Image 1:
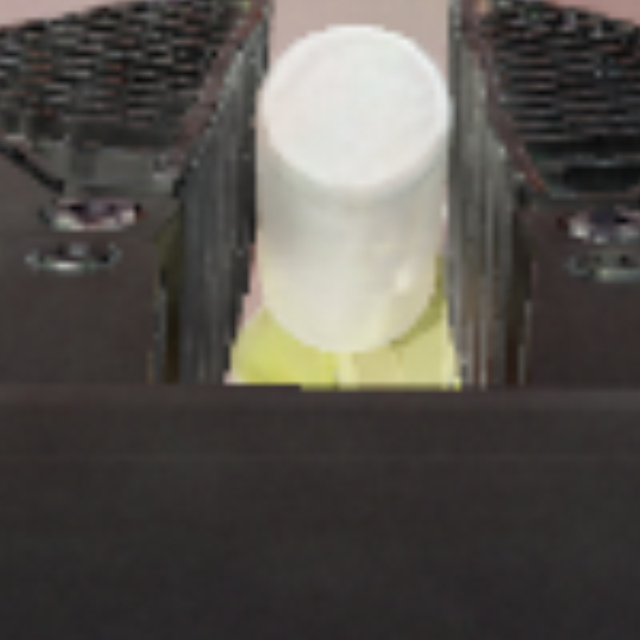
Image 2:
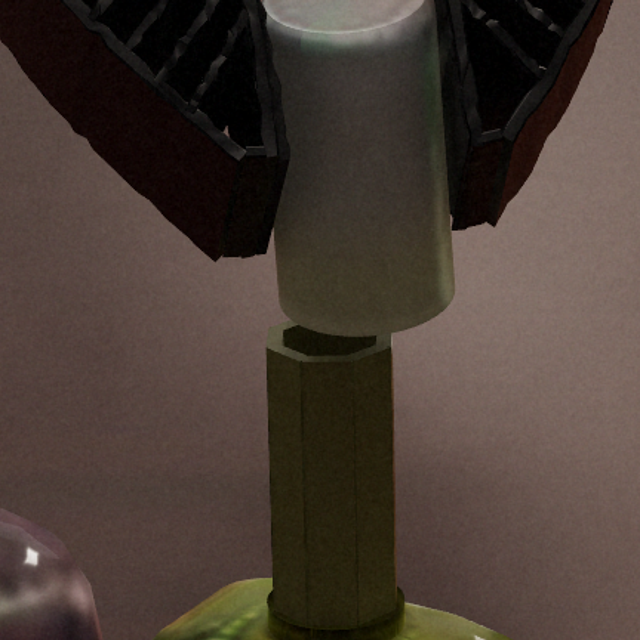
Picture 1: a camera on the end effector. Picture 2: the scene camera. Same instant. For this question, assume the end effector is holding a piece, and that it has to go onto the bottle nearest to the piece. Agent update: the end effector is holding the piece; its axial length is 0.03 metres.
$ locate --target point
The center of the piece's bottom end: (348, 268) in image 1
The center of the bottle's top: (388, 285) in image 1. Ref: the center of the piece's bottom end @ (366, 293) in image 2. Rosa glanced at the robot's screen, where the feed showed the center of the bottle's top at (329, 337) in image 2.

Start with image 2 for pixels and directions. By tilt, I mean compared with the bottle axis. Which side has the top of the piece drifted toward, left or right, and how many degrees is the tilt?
Left, 3°
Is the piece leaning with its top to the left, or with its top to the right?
Top to the left
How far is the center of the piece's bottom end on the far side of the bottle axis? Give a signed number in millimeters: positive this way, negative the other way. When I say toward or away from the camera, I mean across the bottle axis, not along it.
0
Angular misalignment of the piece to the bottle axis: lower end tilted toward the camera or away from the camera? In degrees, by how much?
away, 7 degrees
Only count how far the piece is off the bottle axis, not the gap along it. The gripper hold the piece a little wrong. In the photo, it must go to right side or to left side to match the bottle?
Left side
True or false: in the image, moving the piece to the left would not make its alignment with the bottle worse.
True
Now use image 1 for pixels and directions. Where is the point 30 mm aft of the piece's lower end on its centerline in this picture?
(354, 104)
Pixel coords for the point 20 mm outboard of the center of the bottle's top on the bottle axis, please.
(379, 208)
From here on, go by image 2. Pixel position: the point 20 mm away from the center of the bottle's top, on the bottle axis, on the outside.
(325, 133)
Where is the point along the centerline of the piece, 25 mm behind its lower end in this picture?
(348, 48)
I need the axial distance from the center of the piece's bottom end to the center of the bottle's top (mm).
4 mm
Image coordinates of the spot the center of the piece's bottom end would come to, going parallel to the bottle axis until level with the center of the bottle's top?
(367, 335)
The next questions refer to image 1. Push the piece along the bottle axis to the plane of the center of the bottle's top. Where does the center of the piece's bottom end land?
(351, 283)
